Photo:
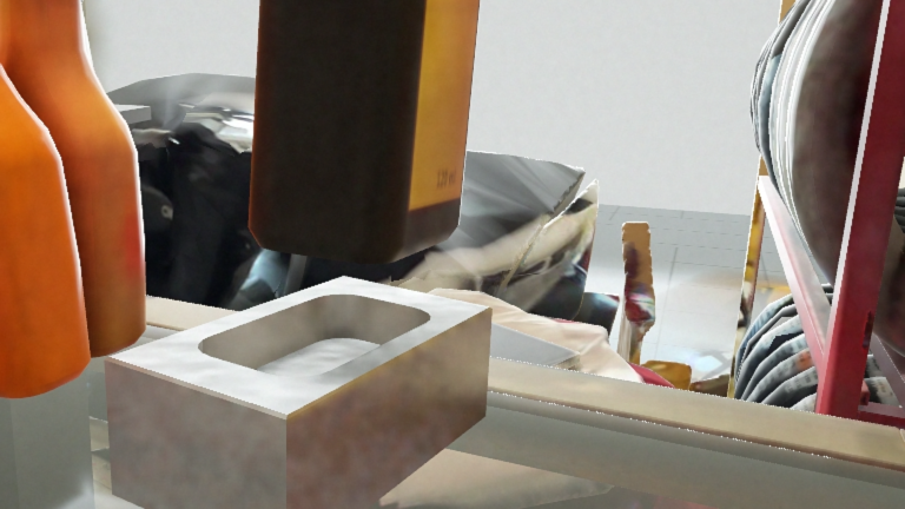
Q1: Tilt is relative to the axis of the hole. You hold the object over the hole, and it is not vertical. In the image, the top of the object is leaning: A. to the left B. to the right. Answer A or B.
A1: B
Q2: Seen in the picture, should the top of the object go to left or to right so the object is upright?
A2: left
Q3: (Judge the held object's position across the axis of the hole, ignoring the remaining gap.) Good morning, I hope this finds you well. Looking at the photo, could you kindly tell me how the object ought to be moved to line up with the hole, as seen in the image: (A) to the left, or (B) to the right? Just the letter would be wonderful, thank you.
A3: A
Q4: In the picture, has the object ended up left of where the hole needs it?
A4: No
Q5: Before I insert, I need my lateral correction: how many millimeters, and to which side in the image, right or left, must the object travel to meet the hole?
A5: 9.2 mm, left
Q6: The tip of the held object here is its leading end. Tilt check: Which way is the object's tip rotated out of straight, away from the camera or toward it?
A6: The tip is rotated 4° toward the camera.
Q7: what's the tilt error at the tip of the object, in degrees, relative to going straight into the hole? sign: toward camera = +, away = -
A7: +4°
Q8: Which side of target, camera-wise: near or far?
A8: Near.
